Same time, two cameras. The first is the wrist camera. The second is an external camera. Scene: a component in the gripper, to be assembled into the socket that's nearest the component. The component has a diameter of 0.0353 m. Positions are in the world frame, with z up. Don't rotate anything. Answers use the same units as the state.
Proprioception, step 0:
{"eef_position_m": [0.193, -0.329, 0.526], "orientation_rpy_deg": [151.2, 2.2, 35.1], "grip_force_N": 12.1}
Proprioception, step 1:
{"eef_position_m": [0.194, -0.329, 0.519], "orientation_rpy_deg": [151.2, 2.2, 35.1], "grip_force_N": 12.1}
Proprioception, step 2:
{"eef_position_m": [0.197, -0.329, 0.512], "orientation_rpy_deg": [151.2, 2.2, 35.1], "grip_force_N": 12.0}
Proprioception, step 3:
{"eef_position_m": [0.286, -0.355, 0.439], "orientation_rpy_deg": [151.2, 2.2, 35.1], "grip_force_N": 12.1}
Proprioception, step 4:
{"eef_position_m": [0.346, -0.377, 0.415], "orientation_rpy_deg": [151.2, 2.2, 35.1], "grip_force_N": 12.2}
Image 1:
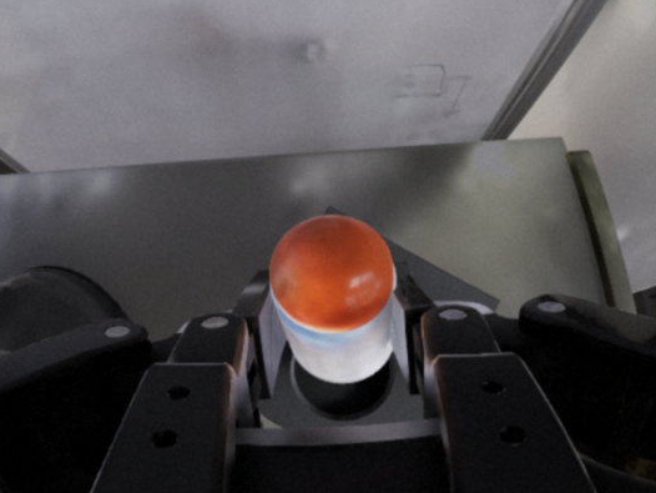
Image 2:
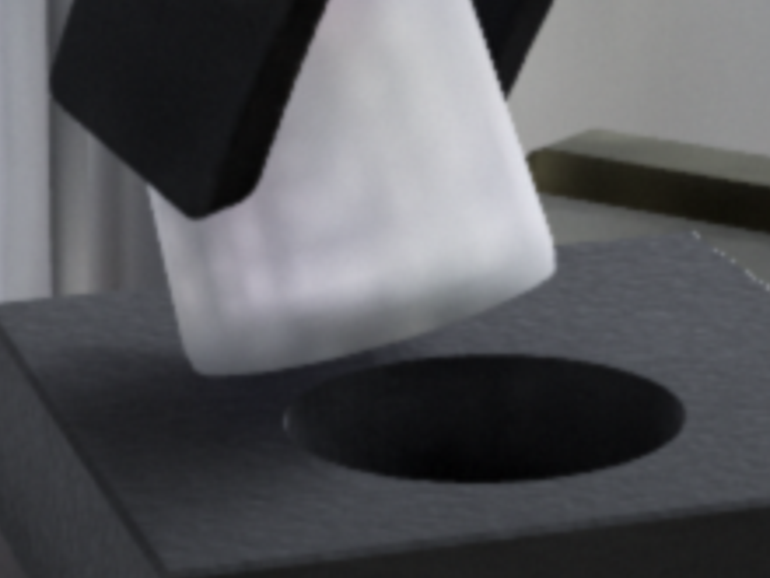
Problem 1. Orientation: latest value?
[151.2, 2.2, 35.1]

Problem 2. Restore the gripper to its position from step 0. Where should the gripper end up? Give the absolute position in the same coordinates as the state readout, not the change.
[0.193, -0.329, 0.526]

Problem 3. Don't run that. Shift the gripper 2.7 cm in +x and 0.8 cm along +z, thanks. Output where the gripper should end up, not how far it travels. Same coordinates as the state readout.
[0.373, -0.377, 0.423]

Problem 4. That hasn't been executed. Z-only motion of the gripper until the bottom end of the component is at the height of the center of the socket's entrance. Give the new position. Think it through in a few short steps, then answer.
Now at [0.346, -0.377, 0.415]
Move by [0.000, 0.000, -0.006]
x: 0.346 + 0.000 = 0.346
y: -0.377 + 0.000 = -0.377
z: 0.415 - 0.006 = 0.409
So: [0.346, -0.377, 0.409]
